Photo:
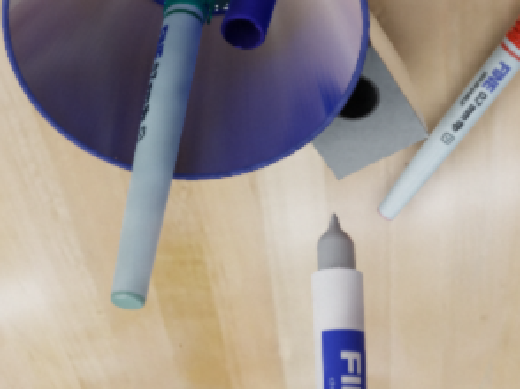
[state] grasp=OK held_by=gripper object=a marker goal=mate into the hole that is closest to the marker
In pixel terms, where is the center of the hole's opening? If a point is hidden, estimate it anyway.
(352, 97)

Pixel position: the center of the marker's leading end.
(333, 213)

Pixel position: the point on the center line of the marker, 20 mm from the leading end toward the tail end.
(337, 296)

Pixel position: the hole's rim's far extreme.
(355, 118)

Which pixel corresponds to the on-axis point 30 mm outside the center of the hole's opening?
(363, 148)

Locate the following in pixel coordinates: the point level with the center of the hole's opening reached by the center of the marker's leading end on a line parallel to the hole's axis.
(319, 99)

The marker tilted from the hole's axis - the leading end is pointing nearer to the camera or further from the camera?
nearer

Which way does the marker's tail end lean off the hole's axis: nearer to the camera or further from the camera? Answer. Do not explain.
further
